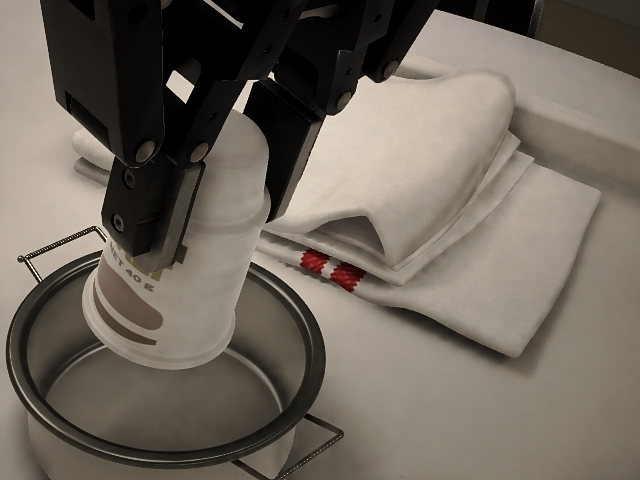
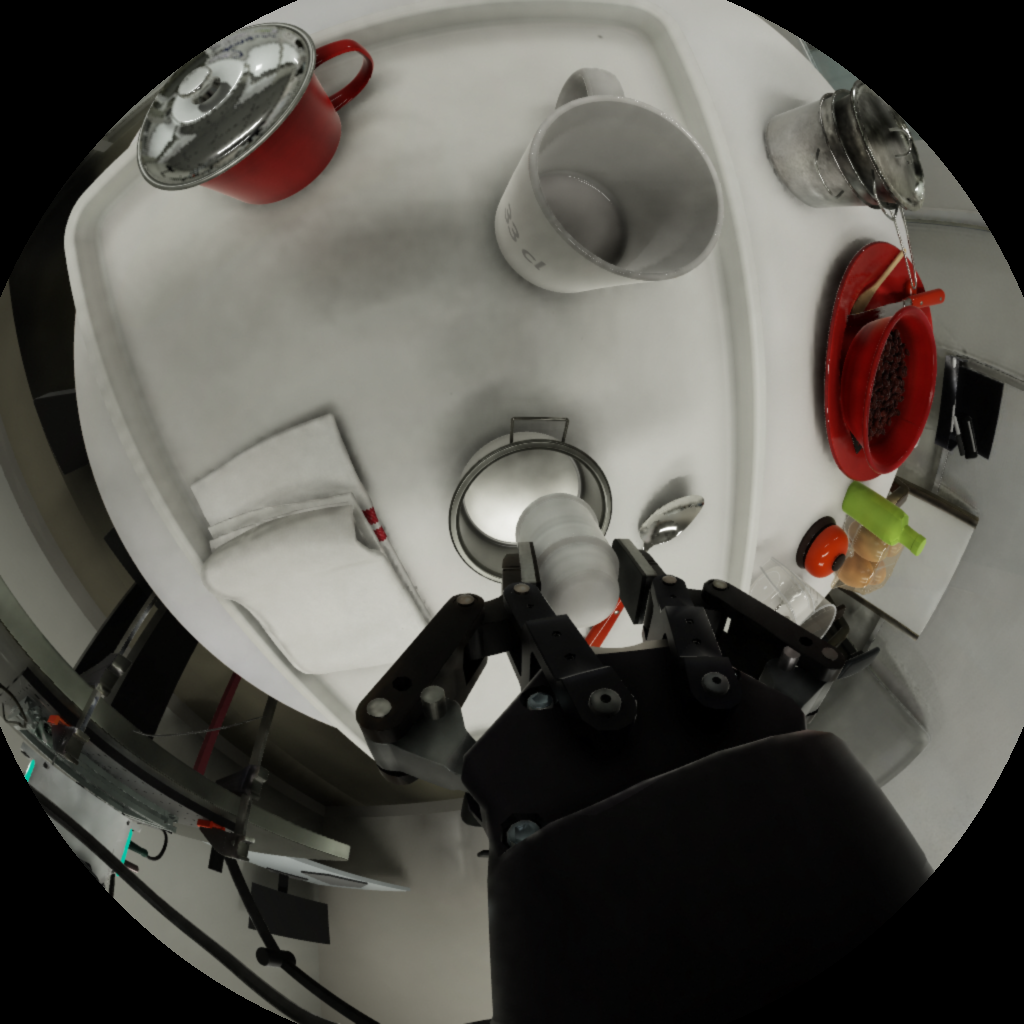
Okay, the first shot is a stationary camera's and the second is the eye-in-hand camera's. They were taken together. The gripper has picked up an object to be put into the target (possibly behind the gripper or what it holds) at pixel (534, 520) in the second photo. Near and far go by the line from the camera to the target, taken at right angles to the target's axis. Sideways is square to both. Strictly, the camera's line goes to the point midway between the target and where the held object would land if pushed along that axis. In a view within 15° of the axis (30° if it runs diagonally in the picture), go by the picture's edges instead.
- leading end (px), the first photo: (158, 311)
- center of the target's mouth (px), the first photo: (169, 341)
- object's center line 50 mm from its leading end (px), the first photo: (200, 185)
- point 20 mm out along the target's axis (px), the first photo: (172, 294)
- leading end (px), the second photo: (557, 532)
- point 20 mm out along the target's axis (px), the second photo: (541, 539)
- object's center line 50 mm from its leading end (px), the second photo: (576, 578)
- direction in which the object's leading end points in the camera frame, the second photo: [-0.06, -0.34, 0.94]
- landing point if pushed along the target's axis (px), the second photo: (548, 514)
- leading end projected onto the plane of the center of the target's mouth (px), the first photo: (155, 359)
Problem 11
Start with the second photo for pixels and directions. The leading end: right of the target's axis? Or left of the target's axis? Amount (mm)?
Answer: right, 9 mm
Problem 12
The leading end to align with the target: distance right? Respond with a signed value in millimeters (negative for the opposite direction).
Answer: -9
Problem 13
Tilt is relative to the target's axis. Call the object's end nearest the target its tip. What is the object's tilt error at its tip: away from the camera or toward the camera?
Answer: The tip is off by 11° away from the camera.
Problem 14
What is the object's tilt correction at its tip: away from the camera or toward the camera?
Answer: The tip needs 11° toward the camera.
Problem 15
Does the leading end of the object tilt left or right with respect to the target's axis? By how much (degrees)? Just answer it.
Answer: right, 1°
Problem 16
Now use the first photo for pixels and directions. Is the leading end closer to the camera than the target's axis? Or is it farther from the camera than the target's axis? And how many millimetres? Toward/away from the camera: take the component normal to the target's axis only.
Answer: closer, 8 mm
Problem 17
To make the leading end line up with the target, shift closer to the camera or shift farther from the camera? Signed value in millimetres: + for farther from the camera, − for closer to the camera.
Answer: +8
